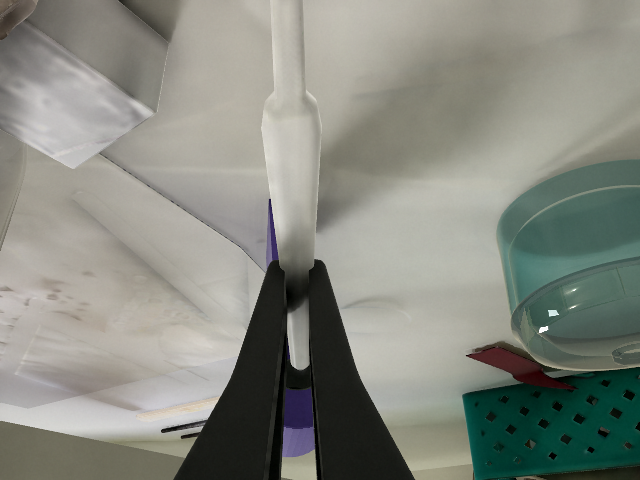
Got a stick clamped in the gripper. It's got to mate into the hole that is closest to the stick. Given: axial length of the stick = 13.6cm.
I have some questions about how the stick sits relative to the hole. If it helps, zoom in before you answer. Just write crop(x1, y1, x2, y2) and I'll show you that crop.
crop(230, 300, 360, 430)
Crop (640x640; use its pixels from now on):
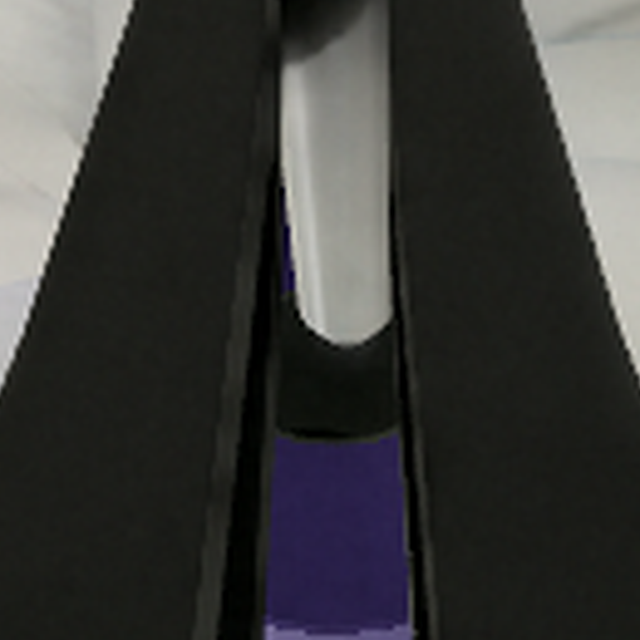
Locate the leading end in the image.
(348,327)
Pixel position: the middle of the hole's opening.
(334,365)
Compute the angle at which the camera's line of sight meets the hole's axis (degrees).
18°
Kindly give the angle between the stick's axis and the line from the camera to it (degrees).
26°
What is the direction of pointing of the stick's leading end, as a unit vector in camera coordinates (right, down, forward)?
[-0.01, 0.62, 0.79]
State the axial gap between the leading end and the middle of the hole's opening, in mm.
13 mm
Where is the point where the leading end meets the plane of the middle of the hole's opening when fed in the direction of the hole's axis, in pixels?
(333,392)
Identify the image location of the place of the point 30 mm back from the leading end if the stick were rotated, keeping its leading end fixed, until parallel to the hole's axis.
(392,131)
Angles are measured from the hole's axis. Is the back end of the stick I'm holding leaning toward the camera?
No.
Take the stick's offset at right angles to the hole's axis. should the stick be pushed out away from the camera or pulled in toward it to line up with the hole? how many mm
pushed out away from the camera, 2 mm
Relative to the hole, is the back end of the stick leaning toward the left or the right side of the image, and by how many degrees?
Toward the left side, 7 degrees
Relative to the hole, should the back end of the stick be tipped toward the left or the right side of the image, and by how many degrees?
Toward the right side, 7 degrees
